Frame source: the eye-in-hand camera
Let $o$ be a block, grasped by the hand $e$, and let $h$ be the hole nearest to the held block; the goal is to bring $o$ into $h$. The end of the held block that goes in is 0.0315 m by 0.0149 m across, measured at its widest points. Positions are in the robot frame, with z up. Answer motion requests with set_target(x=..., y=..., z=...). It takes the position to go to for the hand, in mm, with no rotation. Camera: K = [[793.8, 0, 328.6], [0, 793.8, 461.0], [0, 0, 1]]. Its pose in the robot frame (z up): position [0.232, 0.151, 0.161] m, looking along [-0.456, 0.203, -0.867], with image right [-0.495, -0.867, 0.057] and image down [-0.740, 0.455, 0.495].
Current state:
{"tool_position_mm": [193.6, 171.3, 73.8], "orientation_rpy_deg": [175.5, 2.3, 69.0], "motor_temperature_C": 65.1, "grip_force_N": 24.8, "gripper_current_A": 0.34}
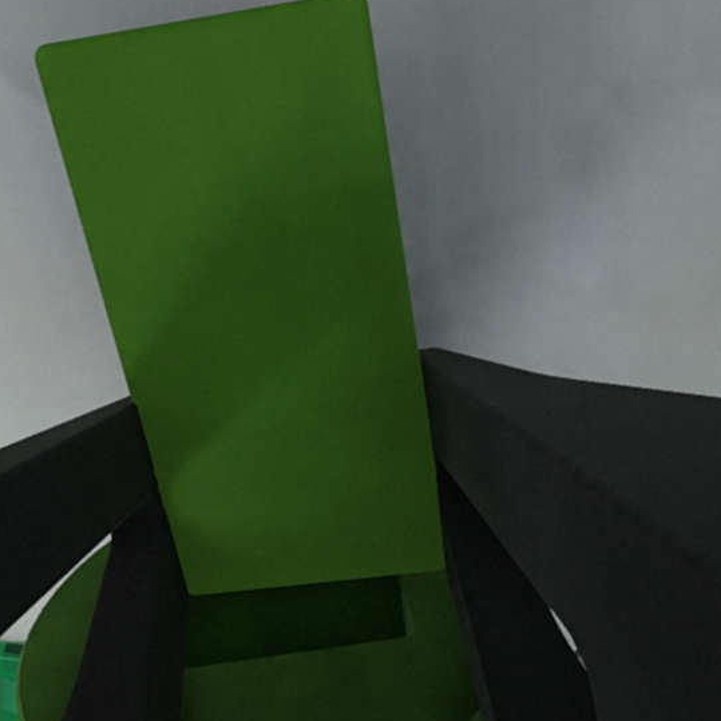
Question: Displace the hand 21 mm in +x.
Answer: set_target(x=214.6, y=171.3, z=73.8)
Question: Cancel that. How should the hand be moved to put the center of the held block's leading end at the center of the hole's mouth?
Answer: set_target(x=188.5, y=182.4, z=71.3)
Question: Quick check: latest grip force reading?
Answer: 24.8 N
